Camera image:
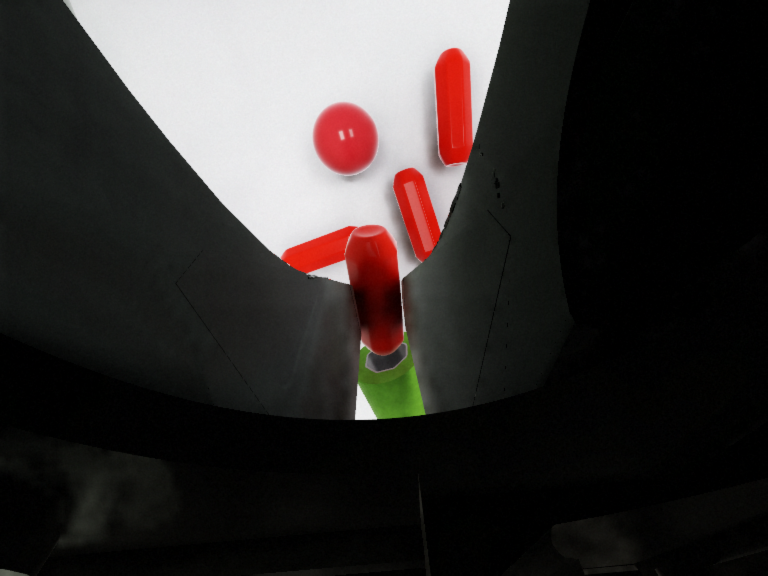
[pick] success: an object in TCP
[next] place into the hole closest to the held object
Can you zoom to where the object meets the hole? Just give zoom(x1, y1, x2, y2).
zoom(250, 240, 480, 470)
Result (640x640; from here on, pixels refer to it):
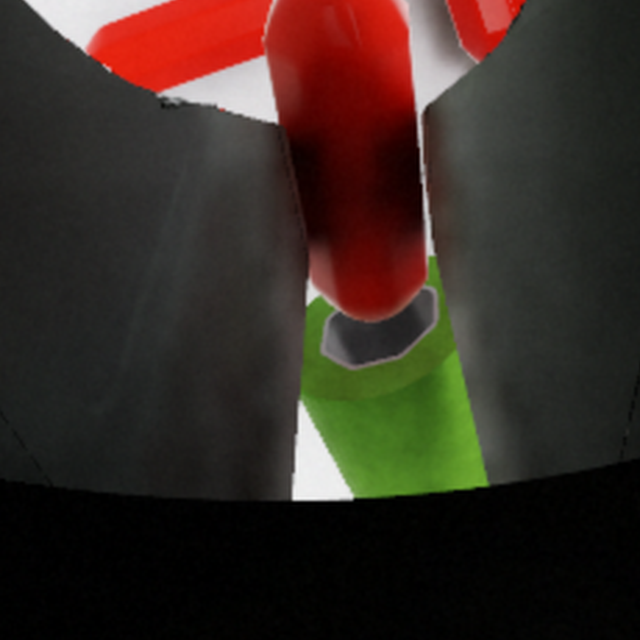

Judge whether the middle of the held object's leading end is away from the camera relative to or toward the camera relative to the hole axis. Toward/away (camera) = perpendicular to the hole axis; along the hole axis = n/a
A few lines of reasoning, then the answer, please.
Leading end at (373,294), hole at (379,320)
Gap along the axis ≈ 7.6 mm
Pushed straight in, it lands at (390,332)
Its miss has a component of 15.0 px toward the camera
Scale that way ≈ 3.9 px/mm
Offset = 15.0 / 3.9 = 3.8 mm
=> Toward

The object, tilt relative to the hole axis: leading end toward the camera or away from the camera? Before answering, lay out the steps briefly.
If it were straight, the object would be seen about 56° from end-on
It's seen about 44° from end-on
Its tail end leans 56 - 44 = 12° toward the camera, so its leading end points away from the camera
=> Away

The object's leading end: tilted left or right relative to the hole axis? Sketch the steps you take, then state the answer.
Leading end at (373,294)
30 mm back along its center line: (351,131)
If it were straight, that would be at (295,126)
The difference has a component of 47.2 px right
At about 7.55 px/mm, that's 47.2 / 7.55 = 6.3 mm
Its tail end leans asin(6.3 / 30) = 12° that way, so its leading end points left
=> Left

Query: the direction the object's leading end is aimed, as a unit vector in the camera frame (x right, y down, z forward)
[0.10, 0.82, 0.57]
